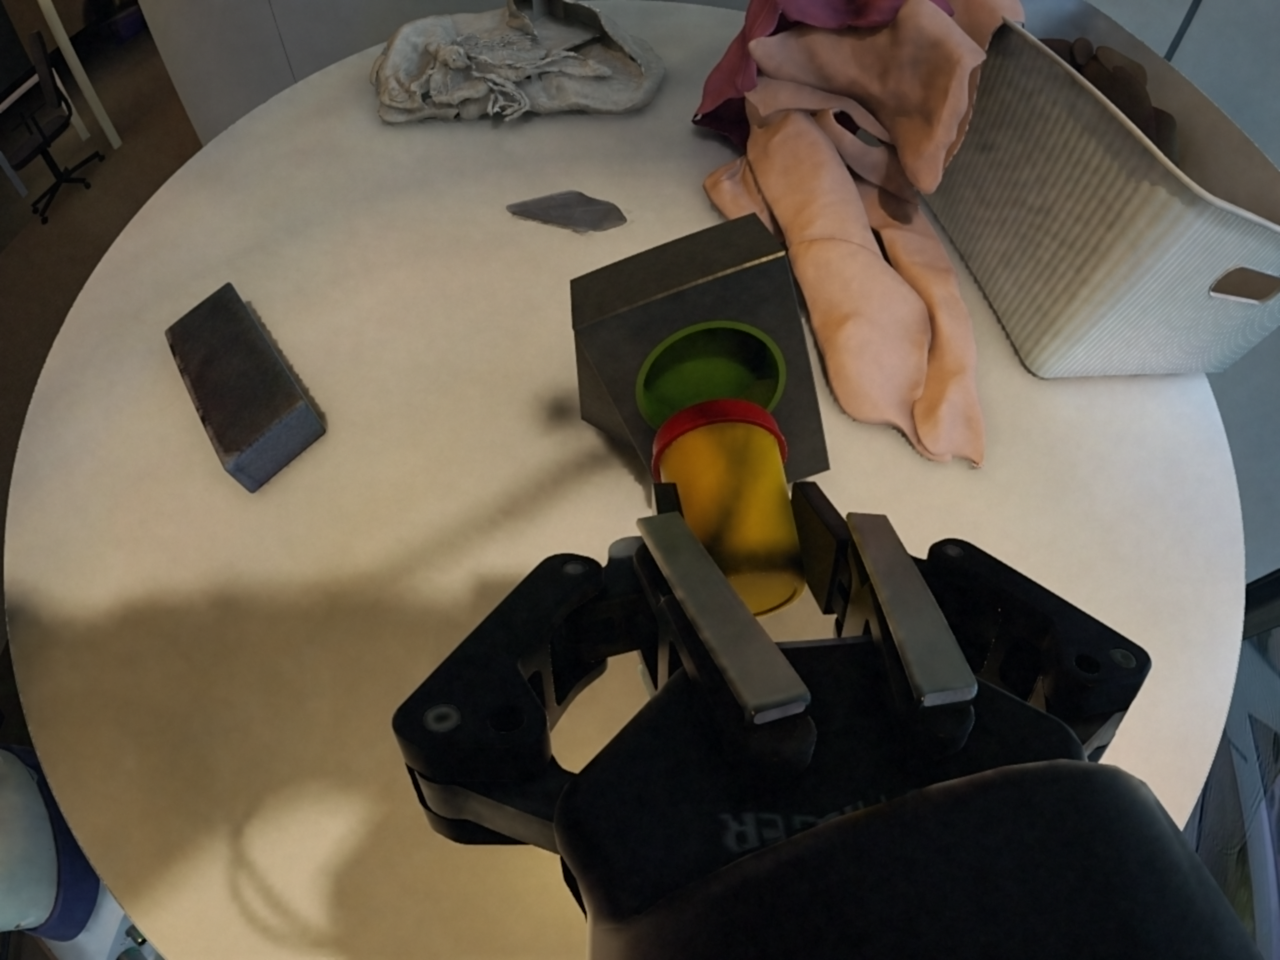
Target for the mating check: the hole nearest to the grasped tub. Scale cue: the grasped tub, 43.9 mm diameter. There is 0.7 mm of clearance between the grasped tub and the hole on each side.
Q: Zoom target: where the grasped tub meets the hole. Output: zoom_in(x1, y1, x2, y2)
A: zoom_in(510, 230, 960, 680)
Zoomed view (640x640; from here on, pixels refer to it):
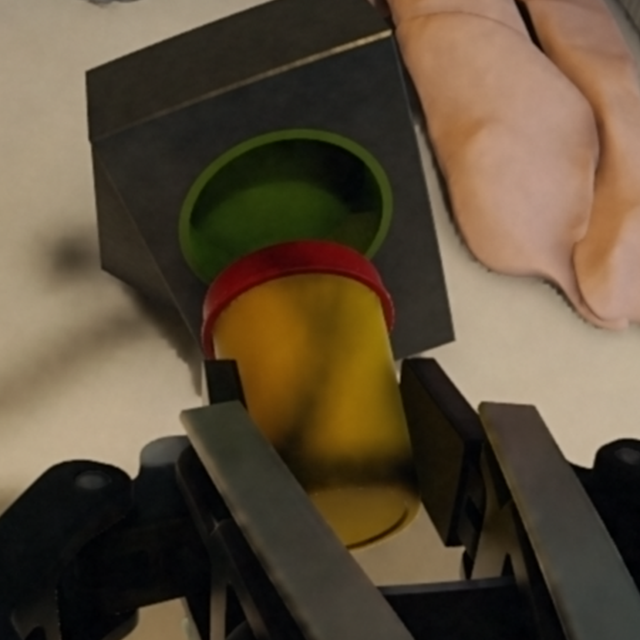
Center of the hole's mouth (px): (287, 223)
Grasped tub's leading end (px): (293, 301)
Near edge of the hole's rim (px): (262, 144)
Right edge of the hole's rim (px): (381, 193)
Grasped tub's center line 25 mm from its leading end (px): (309, 389)
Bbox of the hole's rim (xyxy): [189, 138, 383, 297]
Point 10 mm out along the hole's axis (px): (297, 250)
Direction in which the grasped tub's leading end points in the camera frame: [-0.07, -0.80, 0.59]
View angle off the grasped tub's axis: 51°
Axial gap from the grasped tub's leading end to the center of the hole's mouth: 8.4 mm
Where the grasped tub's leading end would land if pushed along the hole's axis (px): (285, 277)
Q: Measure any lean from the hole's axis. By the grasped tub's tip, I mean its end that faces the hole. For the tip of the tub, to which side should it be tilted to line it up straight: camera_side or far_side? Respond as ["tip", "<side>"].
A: ["tip", "far_side"]
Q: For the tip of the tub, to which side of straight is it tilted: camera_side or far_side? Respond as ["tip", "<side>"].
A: ["tip", "camera_side"]
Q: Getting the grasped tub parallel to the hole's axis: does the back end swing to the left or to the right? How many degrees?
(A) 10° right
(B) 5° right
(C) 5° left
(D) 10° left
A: B
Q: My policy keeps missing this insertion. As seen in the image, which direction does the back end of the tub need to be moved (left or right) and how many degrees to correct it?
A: Right, 5 degrees
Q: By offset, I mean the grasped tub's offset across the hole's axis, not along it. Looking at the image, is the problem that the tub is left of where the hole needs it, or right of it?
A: It's left of it.
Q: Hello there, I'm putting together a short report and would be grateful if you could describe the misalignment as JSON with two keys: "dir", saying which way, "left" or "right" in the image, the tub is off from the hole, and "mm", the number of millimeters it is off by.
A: {"dir": "left", "mm": 4.4}
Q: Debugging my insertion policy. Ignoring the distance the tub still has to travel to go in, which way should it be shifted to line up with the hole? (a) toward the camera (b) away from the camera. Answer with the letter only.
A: a
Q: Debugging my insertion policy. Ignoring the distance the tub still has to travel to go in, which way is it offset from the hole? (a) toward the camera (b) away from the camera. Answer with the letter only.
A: b
